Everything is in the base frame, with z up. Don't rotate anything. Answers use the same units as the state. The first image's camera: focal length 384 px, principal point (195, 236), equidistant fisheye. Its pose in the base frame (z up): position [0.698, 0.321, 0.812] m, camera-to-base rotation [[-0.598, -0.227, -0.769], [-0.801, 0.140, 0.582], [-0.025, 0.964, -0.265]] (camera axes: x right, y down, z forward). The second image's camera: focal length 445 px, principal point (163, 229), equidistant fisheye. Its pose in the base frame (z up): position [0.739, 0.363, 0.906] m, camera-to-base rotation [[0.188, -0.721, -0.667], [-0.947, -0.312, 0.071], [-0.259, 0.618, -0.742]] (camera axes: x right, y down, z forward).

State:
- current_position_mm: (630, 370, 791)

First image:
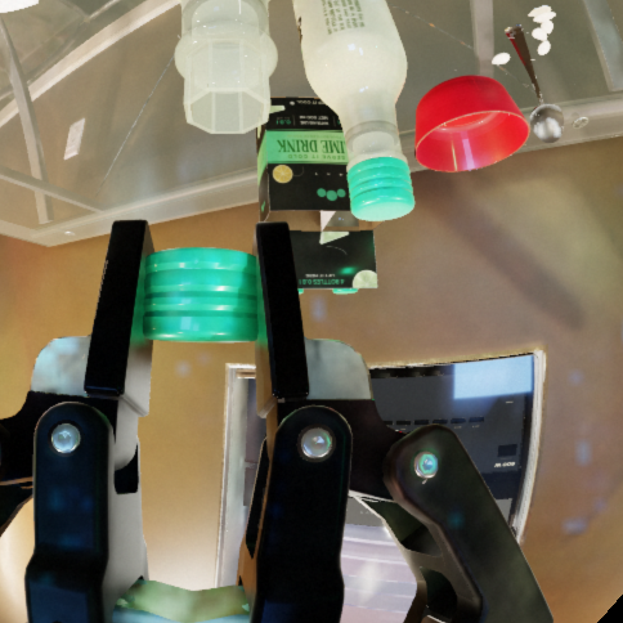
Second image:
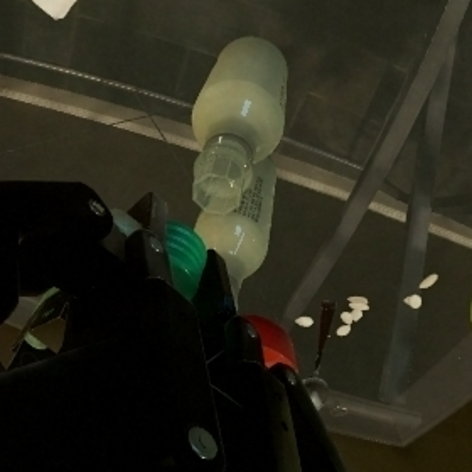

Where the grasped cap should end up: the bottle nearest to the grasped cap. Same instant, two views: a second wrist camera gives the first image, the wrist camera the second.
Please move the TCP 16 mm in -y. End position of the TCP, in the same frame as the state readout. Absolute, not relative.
(630, 354, 791)
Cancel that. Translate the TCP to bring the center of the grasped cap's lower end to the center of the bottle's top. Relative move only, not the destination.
(5, -10, -32)
